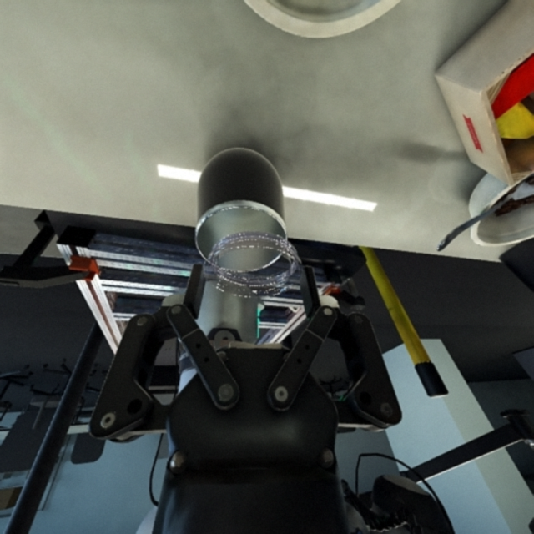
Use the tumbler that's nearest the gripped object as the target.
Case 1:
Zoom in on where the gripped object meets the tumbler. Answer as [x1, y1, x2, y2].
[150, 160, 340, 350]
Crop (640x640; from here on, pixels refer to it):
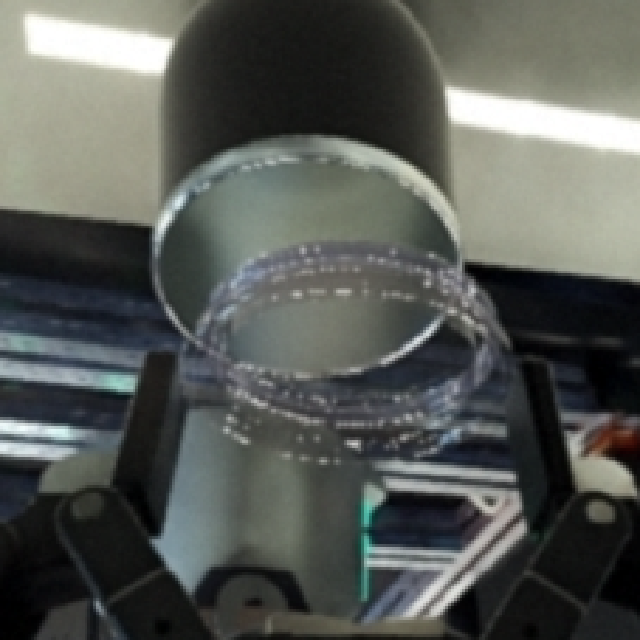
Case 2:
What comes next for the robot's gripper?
Tilt the gripped object's back end 4° right and 5° toward the camera, pivoting on its leading end. Move the gripped object 9.4 mm left and 3.8 mm toward the camera. Then slide it straight in.
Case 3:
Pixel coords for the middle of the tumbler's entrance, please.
x=311, y=284
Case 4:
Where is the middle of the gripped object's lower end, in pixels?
x=351, y=333
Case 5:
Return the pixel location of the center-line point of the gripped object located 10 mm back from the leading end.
x=350, y=366
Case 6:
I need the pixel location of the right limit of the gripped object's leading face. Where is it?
x=490, y=334
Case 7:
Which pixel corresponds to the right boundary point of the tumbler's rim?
x=456, y=278
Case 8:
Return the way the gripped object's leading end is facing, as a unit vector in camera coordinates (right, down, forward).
[-0.01, -0.83, 0.56]
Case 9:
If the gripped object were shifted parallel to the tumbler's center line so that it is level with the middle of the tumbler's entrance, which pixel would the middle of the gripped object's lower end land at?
x=348, y=293
